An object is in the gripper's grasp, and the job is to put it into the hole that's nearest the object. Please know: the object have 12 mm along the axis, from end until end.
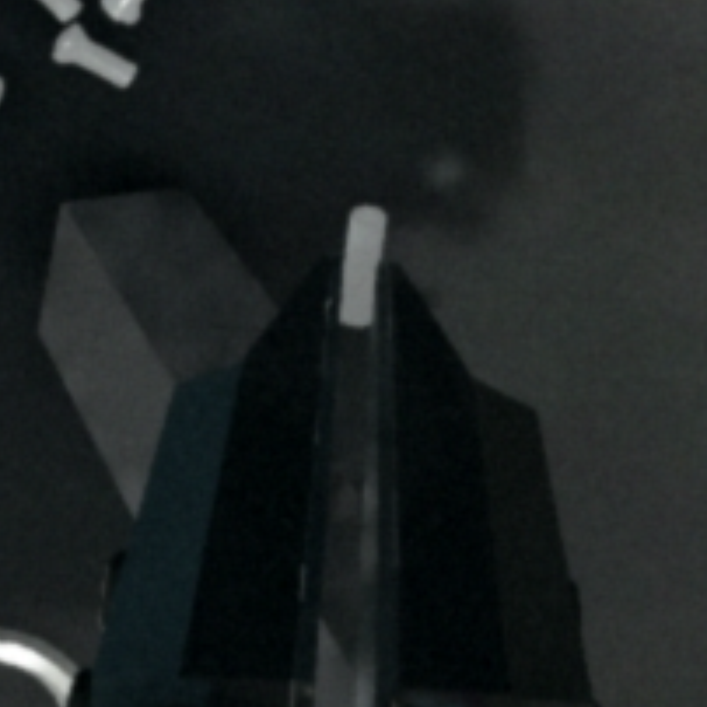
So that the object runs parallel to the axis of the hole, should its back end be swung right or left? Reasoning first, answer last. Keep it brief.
Leading end at x=354, y=314
10 mm back along its center line: x=365, y=235
If it were straight, that would be at x=376, y=234
The difference has a component of 9.6 px left
At about 9.6 px/mm, that's 9.6 / 9.6 = 1.0 mm
Its back end leans asin(1.0 / 10) = 6° that way, so its leading end points right
=> right
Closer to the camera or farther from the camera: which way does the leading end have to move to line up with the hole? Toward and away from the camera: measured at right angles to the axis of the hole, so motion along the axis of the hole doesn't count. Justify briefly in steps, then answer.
Leading end at x=354, y=314, hole at x=325, y=494
Gap along the axis ≈ 25.6 mm
Pushed straight in, it lands at x=303, y=504
Its miss has a component of 15.2 px closer to the camera
Scale that way ≈ 6.72 px/mm
Offset = 15.2 / 6.72 = 2.3 mm
=> farther
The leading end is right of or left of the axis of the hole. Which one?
left
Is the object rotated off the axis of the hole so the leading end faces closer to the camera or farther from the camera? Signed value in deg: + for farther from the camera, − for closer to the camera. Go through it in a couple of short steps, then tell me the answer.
If it were straight, the object would be seen about 55° from end-on
It's seen about 52° from end-on
Its back end leans 55 - 52 = 3° closer to the camera, so its leading end points farther from the camera
=> 3
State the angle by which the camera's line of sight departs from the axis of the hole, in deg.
47°
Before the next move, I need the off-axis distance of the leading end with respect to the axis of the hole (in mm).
3.1 mm
